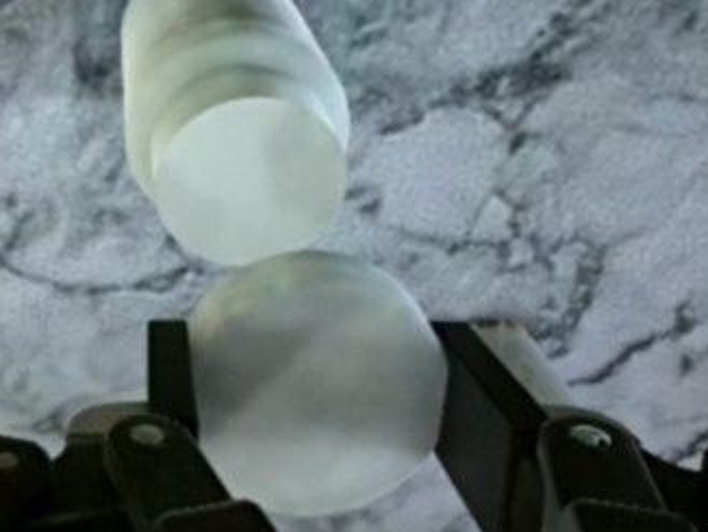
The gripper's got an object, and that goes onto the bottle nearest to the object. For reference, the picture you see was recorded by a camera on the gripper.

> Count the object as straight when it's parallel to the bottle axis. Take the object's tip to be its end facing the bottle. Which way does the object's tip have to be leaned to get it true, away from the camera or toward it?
Toward

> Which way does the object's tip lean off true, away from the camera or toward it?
Away

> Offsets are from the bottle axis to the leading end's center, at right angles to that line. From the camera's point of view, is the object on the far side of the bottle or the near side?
The far side
